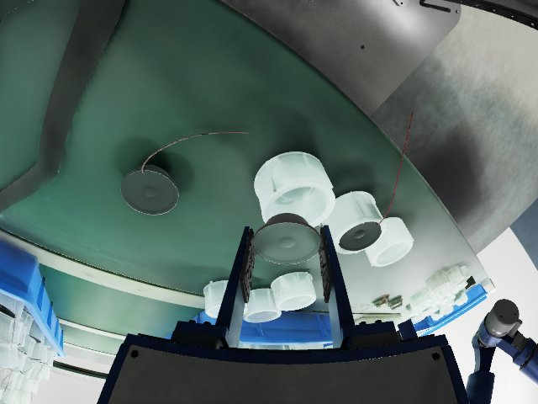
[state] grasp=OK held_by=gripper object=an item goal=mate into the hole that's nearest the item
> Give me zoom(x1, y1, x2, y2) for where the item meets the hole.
zoom(180, 130, 360, 310)
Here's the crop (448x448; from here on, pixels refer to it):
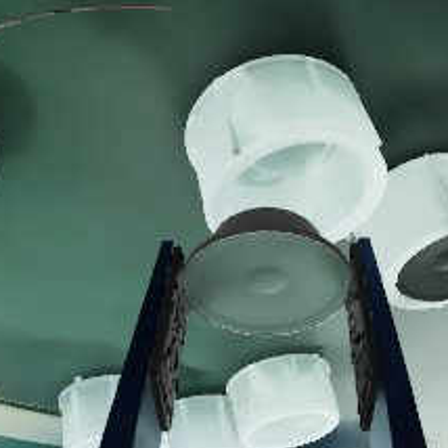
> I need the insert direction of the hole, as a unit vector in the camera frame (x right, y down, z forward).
[-0.16, -0.70, 0.69]
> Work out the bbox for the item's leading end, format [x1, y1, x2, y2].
[214, 203, 318, 272]
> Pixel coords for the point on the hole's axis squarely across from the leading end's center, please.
(307, 227)
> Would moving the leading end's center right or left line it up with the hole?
Right
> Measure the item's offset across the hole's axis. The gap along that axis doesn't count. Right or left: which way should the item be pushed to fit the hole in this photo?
It should be pushed to the right.
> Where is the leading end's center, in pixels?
(266, 240)
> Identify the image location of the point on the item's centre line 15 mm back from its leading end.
(266, 277)
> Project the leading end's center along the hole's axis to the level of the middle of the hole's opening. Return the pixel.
(259, 212)
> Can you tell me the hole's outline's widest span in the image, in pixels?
149 px
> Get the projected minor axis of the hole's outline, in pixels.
97 px
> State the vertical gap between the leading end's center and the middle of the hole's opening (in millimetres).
12.0 mm
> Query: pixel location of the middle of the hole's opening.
(298, 200)
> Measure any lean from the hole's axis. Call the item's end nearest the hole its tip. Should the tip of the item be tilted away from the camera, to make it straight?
No
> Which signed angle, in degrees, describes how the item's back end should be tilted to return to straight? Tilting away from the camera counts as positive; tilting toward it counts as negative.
+5.7°
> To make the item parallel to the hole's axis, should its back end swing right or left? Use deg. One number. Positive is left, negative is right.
-10.8
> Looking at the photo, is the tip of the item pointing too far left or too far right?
It's pointing too far right.
